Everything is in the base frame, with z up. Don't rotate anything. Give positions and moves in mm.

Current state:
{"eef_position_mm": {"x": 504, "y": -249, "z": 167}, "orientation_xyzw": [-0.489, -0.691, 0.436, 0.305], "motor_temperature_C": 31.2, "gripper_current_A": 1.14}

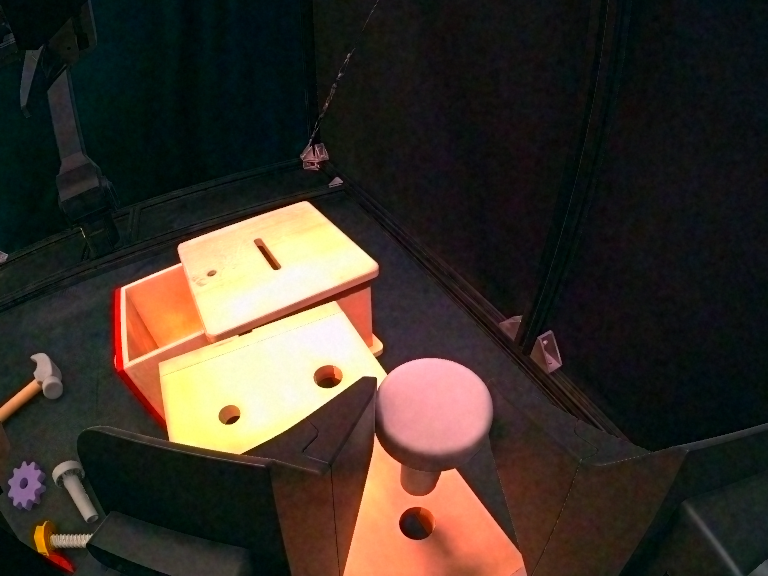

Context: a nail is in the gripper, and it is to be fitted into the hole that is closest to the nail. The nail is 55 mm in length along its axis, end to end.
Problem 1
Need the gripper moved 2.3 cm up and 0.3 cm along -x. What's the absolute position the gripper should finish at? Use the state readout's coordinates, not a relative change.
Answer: {"x": 501, "y": -249, "z": 190}
